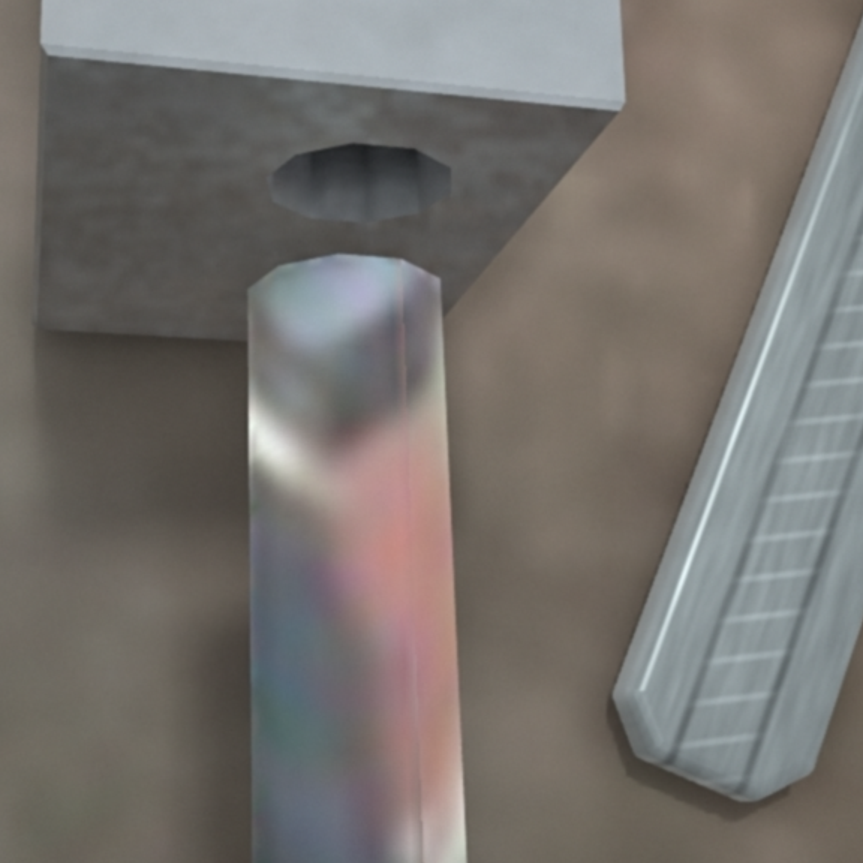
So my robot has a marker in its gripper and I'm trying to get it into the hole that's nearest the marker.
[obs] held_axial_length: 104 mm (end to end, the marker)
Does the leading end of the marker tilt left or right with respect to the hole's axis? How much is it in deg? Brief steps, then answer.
Leading end at x=345, y=295
30 mm back along its center line: x=356, y=706
If it were straight, that would be at x=351, y=709
The difference has a component of 5.1 px right
At about 14.69 px/mm, that's 5.1 / 14.69 = 0.3 mm
Its rear end leans asin(0.3 / 30) = 1° that way, so its leading end points left
Final answer: left, 1 degree

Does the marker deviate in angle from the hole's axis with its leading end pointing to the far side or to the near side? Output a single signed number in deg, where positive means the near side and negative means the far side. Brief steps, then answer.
If it were straight, the marker would be seen about 70° from end-on
It's seen about 66° from end-on
Its rear end leans 70 - 66 = 4° to the near side, so its leading end points to the far side
Final answer: -4

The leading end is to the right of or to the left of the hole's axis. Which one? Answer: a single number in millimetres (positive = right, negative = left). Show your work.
Leading end at x=345, y=295, hole at x=359, y=185
Gap along the axis ≈ 12.2 mm
Pushed straight in, it lands at x=343, y=140
Its miss has a component of 15.6 px left
Scale that way ≈ 12.95 px/mm
Offset = 15.6 / 12.95 = 1.2 mm
Final answer: -1.2

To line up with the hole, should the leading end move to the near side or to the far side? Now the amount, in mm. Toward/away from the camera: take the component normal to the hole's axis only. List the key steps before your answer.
Leading end at x=345, y=295, hole at x=359, y=185
Gap along the axis ≈ 12.2 mm
Pushed straight in, it lands at x=343, y=140
Its miss has a component of 45.4 px to the near side
Scale that way ≈ 5.74 px/mm
Offset = 45.4 / 5.74 = 7.9 mm
Final answer: far side, 7.9 mm
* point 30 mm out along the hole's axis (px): x=365, y=554
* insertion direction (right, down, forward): [-0.01, -0.98, 0.20]
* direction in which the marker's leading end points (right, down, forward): [-0.02, -0.96, 0.26]
